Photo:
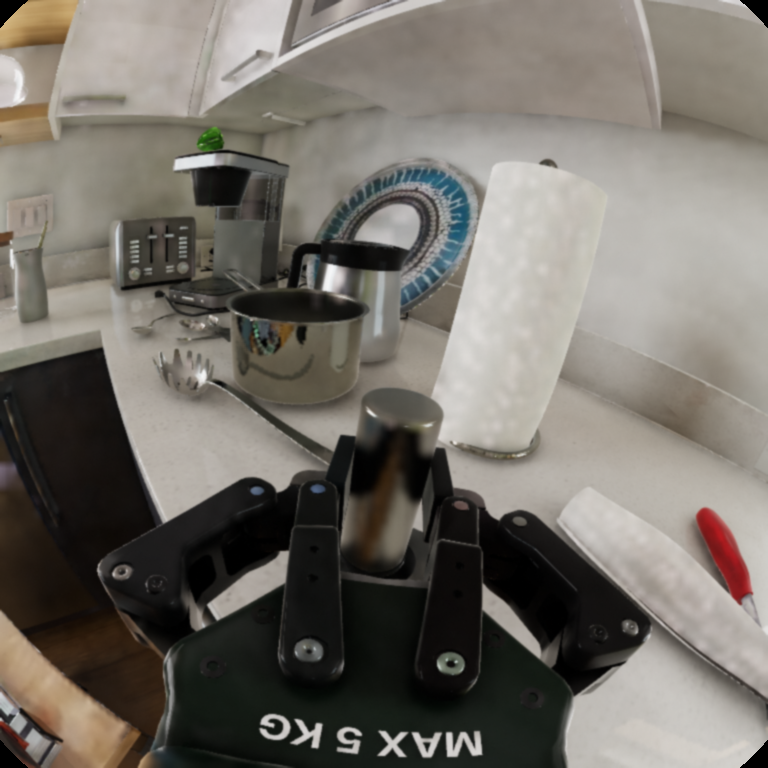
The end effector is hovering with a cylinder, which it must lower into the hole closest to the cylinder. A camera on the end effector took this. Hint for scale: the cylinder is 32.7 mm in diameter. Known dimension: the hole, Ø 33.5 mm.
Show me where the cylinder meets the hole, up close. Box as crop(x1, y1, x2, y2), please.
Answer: crop(240, 370, 520, 650)
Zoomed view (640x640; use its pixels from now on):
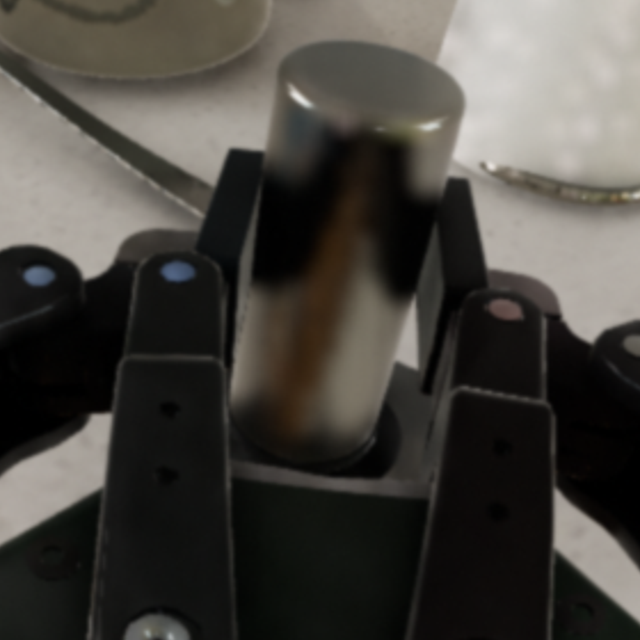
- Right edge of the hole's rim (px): (401, 444)
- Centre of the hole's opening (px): (325, 430)
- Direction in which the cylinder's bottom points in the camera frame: [-0.16, 0.92, 0.36]
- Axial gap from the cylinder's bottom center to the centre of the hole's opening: 3.5 mm
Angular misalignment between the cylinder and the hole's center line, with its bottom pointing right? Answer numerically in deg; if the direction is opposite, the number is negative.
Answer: -1
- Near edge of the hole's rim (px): (312, 491)
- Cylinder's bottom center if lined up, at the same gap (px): (327, 421)
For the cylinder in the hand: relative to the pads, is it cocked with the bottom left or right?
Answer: Left
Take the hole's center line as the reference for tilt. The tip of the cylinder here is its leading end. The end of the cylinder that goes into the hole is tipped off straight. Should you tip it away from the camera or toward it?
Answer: away
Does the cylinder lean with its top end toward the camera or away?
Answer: away
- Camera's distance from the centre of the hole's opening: 18.5 cm
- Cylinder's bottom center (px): (300, 416)
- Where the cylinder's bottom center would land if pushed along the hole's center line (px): (299, 425)
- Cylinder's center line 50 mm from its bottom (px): (341, 233)
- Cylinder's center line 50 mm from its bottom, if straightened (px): (334, 243)
